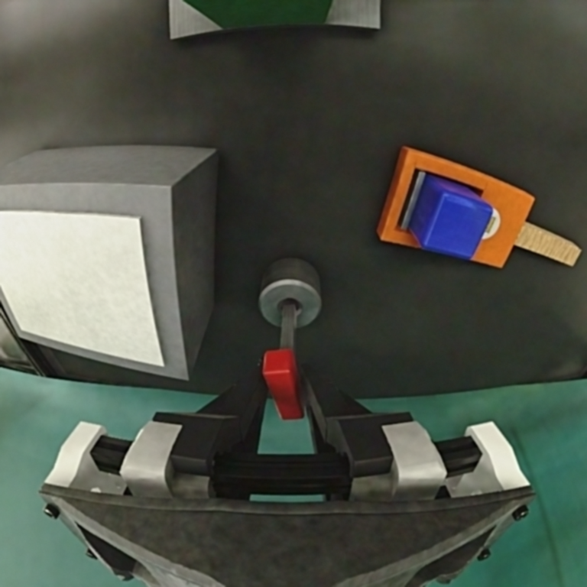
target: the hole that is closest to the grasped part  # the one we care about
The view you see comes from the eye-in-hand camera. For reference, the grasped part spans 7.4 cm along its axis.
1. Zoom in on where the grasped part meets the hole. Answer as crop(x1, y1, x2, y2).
crop(240, 280, 340, 380)
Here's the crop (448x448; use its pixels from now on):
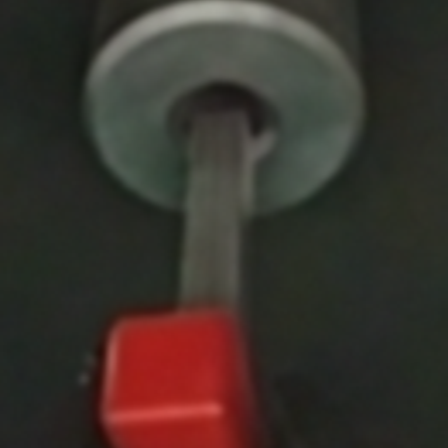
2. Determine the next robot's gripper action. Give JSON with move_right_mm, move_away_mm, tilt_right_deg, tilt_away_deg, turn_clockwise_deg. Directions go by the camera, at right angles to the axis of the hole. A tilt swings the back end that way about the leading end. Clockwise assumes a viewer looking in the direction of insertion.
{"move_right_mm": -0.2, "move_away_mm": -0.2, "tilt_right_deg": 0, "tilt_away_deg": 1, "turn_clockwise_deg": 0}
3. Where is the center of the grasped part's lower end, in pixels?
(223, 129)
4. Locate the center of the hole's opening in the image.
(222, 124)
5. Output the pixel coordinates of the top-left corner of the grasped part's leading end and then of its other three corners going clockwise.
(193, 112), (245, 106), (253, 146), (203, 152)
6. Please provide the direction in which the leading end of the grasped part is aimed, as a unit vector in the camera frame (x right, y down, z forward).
[0.02, -0.60, 0.80]
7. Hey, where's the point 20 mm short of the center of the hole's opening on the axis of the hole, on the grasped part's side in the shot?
(217, 214)
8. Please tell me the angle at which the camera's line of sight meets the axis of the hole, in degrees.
40
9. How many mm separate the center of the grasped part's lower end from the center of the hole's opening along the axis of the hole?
1 mm
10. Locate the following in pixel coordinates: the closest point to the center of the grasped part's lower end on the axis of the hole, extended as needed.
(222, 128)
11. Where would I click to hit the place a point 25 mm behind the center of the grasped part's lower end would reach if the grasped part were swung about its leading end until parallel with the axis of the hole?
(217, 245)
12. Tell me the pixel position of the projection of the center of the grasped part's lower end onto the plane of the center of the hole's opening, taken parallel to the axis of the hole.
(224, 125)
